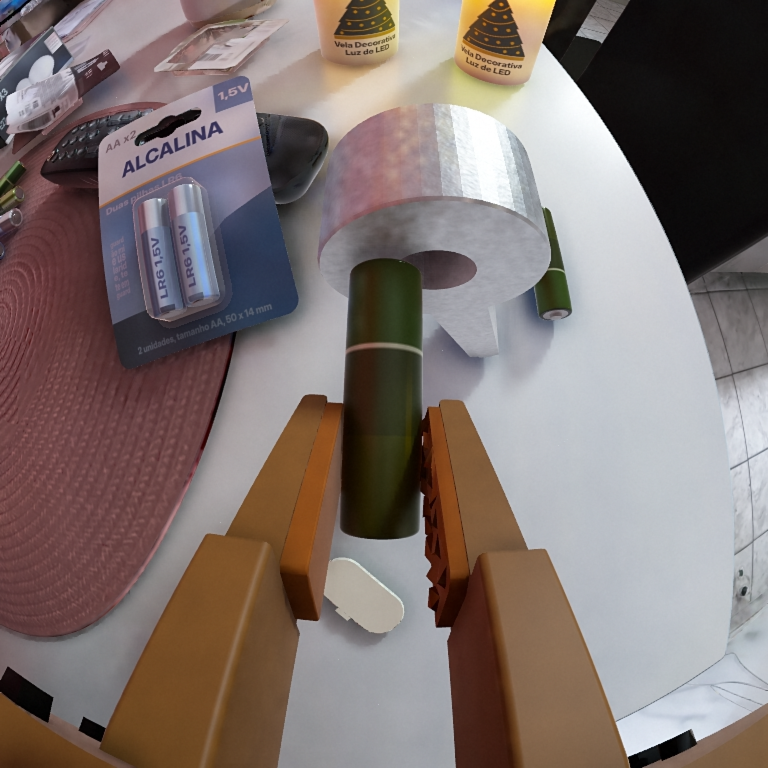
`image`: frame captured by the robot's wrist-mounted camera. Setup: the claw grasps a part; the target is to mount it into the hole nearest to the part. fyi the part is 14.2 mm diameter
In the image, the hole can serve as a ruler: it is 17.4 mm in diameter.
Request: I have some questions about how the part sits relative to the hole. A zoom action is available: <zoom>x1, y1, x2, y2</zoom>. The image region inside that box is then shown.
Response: <zoom>220, 140, 640, 560</zoom>
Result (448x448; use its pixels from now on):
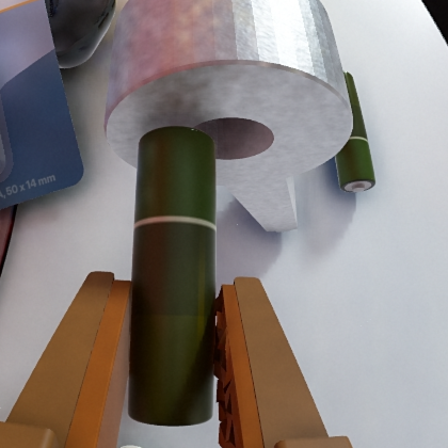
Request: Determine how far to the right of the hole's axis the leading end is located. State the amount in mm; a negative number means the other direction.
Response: -9.9
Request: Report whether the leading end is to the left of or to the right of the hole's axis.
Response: left
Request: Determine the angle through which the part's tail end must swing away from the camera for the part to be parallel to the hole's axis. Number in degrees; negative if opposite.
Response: -1
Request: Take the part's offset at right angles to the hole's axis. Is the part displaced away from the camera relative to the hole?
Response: No
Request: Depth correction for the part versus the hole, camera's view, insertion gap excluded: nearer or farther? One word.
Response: farther
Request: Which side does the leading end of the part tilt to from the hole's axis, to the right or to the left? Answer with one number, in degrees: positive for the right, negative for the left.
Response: 1
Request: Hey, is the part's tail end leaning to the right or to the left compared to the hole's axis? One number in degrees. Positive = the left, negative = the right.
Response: 1
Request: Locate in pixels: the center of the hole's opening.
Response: (229, 140)
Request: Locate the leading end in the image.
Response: (177, 136)
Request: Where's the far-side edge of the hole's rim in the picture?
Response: (227, 159)
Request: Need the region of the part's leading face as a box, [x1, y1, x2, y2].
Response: [141, 118, 212, 151]
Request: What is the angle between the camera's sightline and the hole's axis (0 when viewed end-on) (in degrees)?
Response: 62 deg
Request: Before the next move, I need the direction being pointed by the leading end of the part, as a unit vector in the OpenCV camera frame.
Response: [0.02, -0.98, 0.18]
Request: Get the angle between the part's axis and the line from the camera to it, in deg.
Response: 62 deg
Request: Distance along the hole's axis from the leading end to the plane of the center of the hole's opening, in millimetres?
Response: 0.8 mm
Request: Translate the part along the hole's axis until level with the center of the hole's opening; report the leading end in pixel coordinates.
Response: (177, 132)
